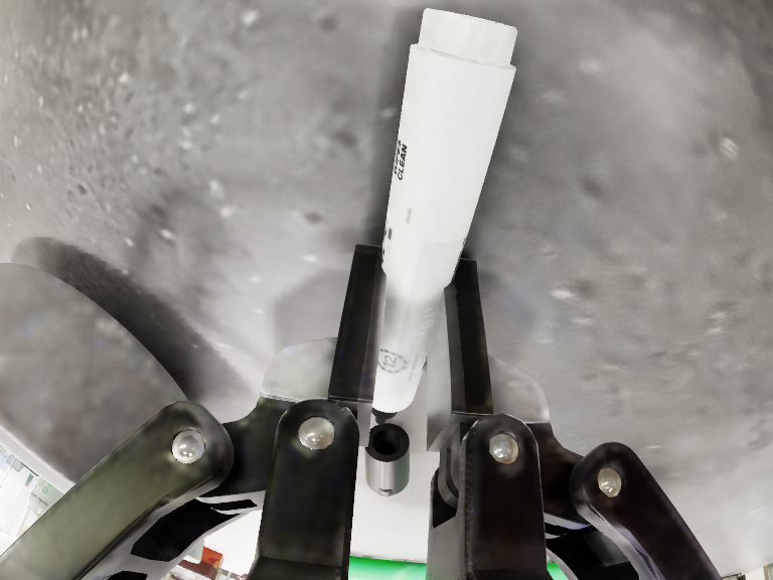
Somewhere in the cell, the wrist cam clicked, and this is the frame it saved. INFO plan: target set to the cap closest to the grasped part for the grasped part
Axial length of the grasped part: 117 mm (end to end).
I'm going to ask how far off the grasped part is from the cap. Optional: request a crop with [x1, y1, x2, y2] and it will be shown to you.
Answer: [310, 350, 440, 480]
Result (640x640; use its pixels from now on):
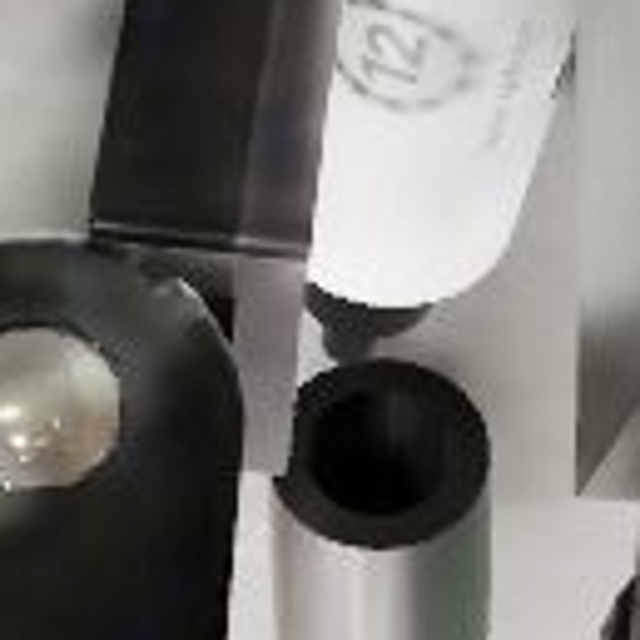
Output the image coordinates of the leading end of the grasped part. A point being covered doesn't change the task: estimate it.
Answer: (346, 353)
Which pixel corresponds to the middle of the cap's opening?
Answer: (378, 452)
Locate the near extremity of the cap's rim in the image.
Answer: (380, 517)
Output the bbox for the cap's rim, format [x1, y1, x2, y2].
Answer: [305, 389, 452, 517]
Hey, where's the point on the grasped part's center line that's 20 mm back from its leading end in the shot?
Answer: (384, 200)
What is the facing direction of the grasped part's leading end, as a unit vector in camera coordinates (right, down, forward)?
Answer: [-0.13, 0.73, 0.67]
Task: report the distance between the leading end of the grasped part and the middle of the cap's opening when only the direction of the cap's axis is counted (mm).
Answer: 10
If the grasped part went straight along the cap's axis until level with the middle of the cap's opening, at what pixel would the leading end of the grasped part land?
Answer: (349, 425)
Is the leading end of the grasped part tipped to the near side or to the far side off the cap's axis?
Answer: far side
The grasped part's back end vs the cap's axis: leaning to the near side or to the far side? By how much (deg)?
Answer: 3° to the near side
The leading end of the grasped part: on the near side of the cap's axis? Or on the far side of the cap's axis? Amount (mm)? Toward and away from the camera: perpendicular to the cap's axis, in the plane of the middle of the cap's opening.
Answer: 2 mm to the far side
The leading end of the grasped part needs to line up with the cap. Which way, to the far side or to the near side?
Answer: near side
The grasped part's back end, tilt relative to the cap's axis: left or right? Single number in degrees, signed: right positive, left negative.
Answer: 8
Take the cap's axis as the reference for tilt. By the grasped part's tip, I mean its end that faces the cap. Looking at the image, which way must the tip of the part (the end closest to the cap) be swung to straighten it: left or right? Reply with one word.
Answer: right
